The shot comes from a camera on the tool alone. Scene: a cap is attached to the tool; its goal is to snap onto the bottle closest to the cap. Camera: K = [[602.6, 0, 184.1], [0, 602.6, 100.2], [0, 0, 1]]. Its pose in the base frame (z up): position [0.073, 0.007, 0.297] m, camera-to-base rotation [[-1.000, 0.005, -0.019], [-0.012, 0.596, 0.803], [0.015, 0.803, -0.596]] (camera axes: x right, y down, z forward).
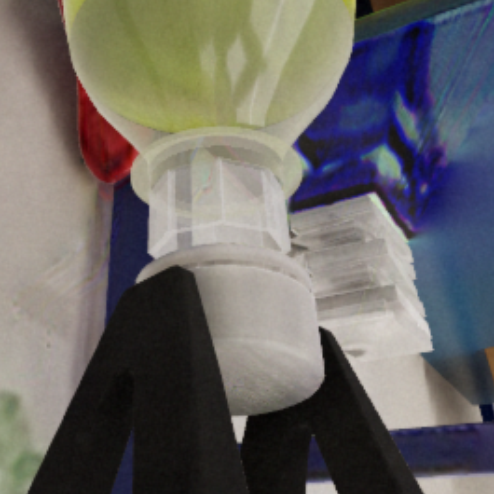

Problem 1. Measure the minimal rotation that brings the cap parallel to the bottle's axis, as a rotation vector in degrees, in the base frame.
[-9, -1, 0]
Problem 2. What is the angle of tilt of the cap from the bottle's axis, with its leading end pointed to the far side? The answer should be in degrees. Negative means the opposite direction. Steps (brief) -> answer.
If it were straight, the cap would be seen about 71° from end-on
It's seen about 62° from end-on
Its tail end leans 71 - 62 = 9° to the near side, so its leading end points to the far side
Final answer: 9
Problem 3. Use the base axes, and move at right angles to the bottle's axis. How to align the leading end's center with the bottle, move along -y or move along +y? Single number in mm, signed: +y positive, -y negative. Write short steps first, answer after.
Move right ≈ -0.1 mm, along [-1.00, -0.08, 0.00]
Move to the far side ≈ -4.8 mm, along [-0.08, 1.00, 0.00]
y: -0.1 × -0.08 + -4.8 × 1.0 = -4.8 mm
Final answer: -4.8
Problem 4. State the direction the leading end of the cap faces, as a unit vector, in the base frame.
[-0.02, 0.16, -0.99]
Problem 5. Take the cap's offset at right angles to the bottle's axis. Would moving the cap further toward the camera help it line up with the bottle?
Yes
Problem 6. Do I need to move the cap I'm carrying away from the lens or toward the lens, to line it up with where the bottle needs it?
I need to move it toward the lens.
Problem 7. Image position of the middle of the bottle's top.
(219, 251)
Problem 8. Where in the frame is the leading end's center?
(222, 291)
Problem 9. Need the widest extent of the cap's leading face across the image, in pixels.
177 px
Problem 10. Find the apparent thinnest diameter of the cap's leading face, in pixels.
88 px
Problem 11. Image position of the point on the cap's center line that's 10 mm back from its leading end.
(225, 348)
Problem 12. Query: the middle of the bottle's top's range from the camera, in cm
10.8 cm
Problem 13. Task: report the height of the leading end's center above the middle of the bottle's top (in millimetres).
5.3 mm
